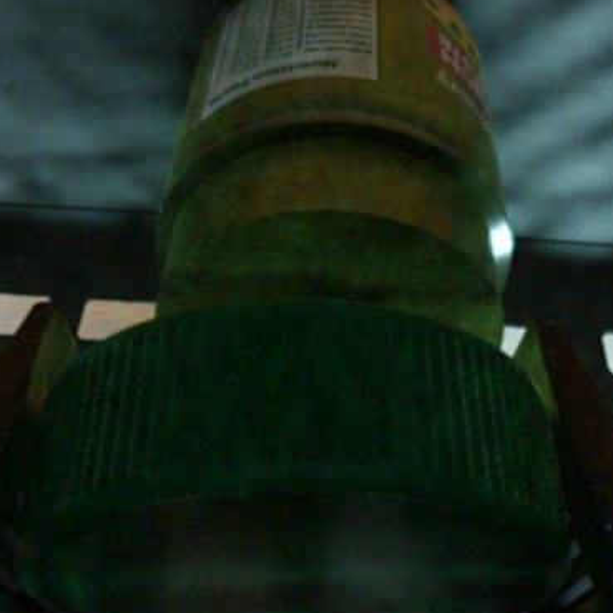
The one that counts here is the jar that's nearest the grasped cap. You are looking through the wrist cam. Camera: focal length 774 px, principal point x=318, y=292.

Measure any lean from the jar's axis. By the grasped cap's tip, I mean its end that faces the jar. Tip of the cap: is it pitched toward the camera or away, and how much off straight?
Toward, 5°
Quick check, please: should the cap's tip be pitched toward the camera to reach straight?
No
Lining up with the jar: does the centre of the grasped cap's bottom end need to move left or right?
right
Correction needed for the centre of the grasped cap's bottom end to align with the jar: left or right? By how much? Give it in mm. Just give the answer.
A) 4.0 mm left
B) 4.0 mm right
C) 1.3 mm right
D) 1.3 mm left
B
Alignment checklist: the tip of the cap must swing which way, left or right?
right
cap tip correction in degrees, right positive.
3
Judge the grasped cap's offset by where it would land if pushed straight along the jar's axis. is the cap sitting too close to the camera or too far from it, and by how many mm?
too close to the camera, 11.4 mm
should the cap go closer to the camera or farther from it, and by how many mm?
farther from the camera, 11.4 mm
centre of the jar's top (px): x=328, y=341
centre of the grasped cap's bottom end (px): x=296, y=442
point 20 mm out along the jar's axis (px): x=323, y=441
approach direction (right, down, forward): [0.05, -0.74, 0.67]
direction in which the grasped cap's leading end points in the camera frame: [-0.01, -0.80, 0.60]
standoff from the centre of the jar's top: 27.3 mm
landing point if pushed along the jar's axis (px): x=307, y=295
